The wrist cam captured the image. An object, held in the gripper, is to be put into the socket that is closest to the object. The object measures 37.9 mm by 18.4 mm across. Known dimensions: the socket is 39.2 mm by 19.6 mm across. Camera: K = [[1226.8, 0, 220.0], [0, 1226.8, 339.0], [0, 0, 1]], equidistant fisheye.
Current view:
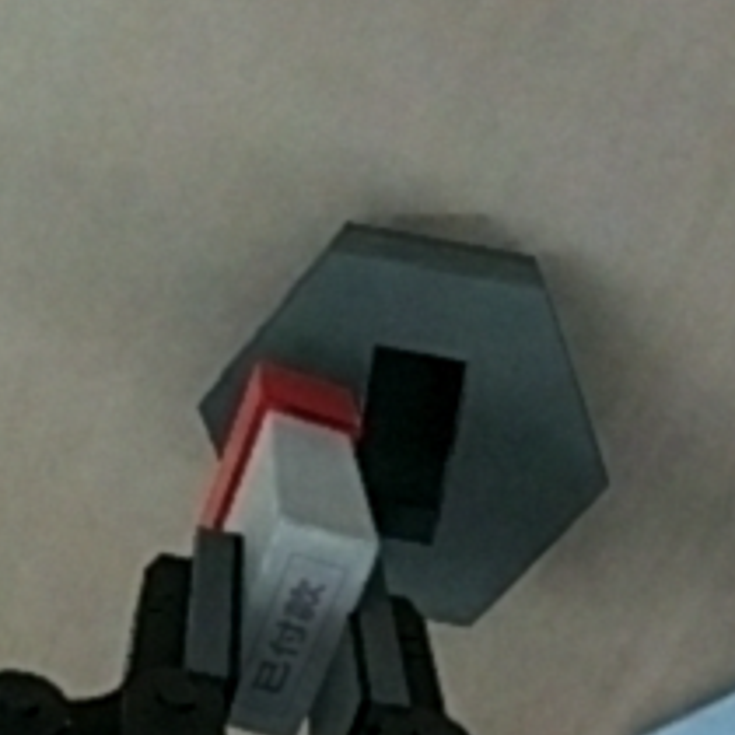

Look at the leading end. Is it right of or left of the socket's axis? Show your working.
Leading end at [270, 465], socket at [404, 447]
Gap along the axis ≈ 12.9 mm
Pushed straight in, it lands at [279, 444]
Its miss has a component of 120.3 px left
Scale that way ≈ 5.05 px/mm
Offset = 120.3 / 5.05 = 23.8 mm
So: Left
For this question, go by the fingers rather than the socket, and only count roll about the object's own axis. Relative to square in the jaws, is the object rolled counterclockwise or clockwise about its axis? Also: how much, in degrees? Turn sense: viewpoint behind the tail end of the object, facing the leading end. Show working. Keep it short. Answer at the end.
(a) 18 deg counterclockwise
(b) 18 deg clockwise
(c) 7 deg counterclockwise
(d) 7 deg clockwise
Across its leading end, its midline runs from [224, 450] to [315, 480]
Square in the fingers, that would run from [222, 456] to [317, 475]
So it's rolled about 7° clockwise
So: d
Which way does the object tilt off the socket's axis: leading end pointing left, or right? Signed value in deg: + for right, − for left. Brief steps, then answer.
Leading end at [270, 465]
50 mm back along its center line: [282, 585]
If it were straight, that would be at [221, 574]
The difference has a component of 61.8 px right
At about 6.61 px/mm, that's 61.8 / 6.61 = 9.3 mm
Its tail end leans asin(9.3 / 50) = 11° that way, so its leading end points left
So: -11
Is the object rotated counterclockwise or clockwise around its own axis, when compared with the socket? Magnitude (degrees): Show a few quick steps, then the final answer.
Across its leading end, its midline runs from [224, 450] to [315, 480]
Matched to the socket, that would run from [222, 459] to [318, 471]
So it's rolled about 11° clockwise
So: 11 deg clockwise
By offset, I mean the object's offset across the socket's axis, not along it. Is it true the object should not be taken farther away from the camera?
Yes
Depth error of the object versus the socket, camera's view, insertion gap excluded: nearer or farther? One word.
farther
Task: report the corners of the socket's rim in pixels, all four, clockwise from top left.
[372, 343], [472, 361], [433, 546], [338, 528]
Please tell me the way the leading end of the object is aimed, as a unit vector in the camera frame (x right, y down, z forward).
[0.00, -0.27, 0.96]
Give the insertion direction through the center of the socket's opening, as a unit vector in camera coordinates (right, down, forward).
[0.19, -0.23, 0.95]
